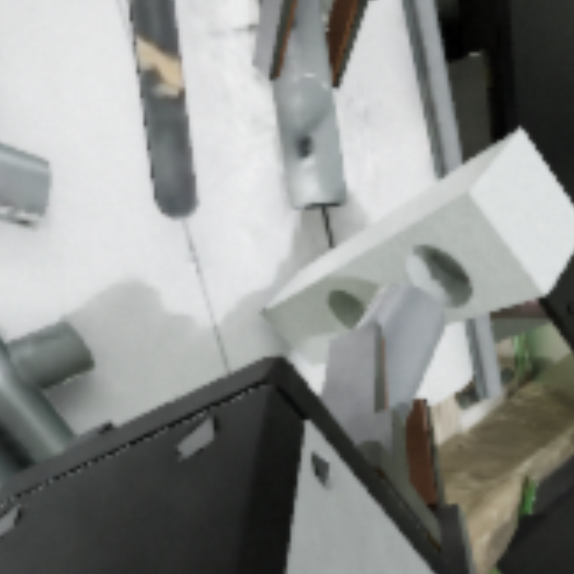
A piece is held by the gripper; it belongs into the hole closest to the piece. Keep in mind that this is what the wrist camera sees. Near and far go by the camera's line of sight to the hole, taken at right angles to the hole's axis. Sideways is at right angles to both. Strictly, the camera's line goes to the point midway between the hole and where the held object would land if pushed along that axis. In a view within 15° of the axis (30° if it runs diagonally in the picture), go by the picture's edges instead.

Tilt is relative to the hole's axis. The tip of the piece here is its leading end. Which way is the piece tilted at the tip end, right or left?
Left
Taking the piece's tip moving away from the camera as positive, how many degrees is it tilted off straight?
13°
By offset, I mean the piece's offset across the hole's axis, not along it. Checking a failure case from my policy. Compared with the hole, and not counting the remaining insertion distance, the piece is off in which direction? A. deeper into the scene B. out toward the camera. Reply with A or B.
A
